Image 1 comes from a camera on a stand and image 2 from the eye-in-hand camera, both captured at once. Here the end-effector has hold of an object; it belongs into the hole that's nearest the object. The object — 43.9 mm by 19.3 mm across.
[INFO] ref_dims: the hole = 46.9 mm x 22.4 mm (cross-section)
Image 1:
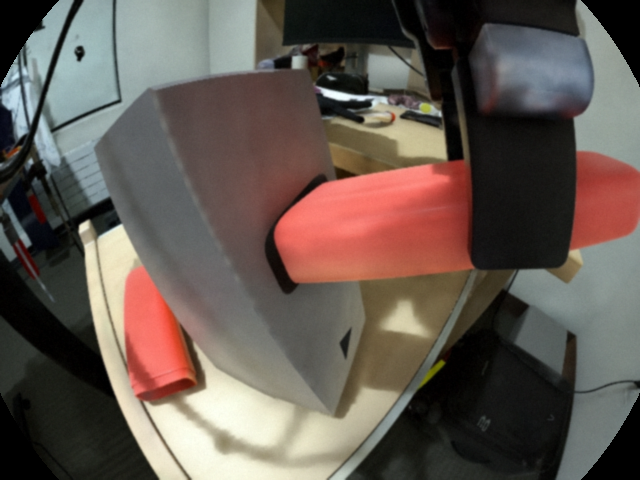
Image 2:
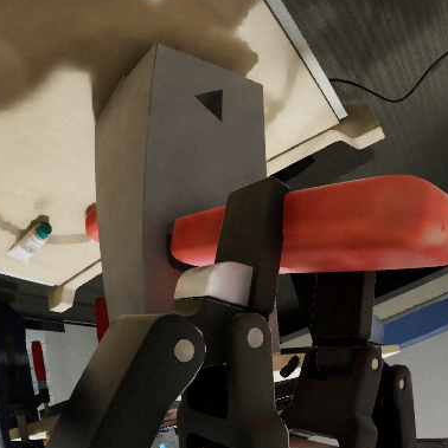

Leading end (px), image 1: (314, 224)
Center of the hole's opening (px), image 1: (308, 225)
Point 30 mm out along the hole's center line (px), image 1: (404, 224)
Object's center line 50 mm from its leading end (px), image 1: (479, 201)
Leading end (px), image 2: (216, 247)
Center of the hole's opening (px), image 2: (214, 247)
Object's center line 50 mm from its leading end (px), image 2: (296, 237)
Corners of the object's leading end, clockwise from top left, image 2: (175, 212), (259, 236), (254, 277), (167, 260)
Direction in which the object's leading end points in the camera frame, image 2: [-0.73, 0.08, 0.68]
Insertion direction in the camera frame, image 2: [-0.76, 0.19, 0.62]
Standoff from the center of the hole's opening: 0.0020 m
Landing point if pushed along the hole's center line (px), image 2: (214, 248)
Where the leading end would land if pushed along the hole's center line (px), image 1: (308, 224)
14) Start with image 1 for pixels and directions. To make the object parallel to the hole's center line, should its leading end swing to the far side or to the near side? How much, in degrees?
Near side, 1°
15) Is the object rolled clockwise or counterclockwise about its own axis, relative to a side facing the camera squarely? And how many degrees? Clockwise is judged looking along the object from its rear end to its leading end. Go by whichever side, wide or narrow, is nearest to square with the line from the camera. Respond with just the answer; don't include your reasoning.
Counterclockwise, 21°
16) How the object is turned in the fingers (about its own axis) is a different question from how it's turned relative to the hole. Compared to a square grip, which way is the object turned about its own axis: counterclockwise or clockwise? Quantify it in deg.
Counterclockwise, 7°
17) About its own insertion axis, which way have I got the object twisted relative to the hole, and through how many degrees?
Clockwise, through 8 degrees.
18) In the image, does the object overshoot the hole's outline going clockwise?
Yes.
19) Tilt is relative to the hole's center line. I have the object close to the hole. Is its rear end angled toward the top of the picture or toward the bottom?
Top
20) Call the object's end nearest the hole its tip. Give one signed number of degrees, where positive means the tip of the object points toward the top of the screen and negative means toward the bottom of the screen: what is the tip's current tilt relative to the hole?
-7
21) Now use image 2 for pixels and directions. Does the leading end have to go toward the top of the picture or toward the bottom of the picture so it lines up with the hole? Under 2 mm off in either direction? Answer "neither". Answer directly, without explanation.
neither
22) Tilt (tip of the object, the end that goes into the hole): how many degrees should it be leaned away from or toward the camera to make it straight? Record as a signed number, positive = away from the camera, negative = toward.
-5°
